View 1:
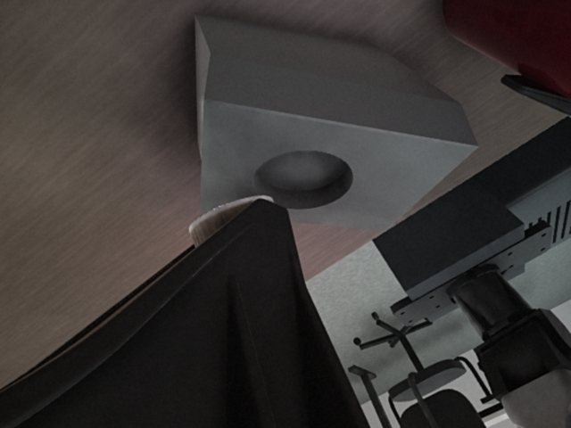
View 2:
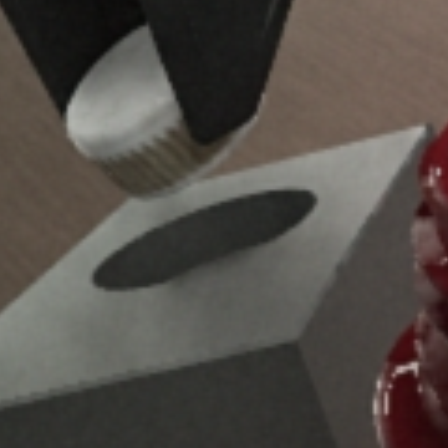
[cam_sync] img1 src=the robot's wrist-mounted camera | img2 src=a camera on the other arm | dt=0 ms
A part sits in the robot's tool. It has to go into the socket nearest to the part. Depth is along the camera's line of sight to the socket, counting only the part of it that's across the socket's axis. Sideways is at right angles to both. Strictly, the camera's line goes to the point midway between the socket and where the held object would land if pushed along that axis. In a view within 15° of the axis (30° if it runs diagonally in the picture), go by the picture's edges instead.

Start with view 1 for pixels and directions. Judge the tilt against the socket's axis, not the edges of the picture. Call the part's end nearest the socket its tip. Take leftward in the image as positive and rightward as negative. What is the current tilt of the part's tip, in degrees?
22°

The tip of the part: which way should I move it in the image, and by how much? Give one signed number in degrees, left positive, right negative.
-22°

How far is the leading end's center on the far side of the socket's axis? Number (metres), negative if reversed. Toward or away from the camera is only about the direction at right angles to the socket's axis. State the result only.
0.0026

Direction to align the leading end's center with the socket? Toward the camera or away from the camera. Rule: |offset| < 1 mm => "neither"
toward

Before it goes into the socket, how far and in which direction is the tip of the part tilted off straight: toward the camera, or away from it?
17° toward the camera

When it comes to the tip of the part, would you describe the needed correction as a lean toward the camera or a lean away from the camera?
Away
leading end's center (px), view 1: (231, 214)
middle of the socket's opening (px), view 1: (302, 183)
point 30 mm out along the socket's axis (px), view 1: (307, 261)
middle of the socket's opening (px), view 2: (206, 236)
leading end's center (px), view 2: (192, 131)
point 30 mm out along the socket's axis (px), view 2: (136, 58)
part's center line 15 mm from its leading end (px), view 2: (134, 73)
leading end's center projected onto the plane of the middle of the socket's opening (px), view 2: (216, 193)
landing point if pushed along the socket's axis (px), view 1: (233, 187)

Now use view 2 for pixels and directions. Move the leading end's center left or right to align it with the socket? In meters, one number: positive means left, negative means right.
0.0039

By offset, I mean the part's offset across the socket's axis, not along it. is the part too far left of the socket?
no

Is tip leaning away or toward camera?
away
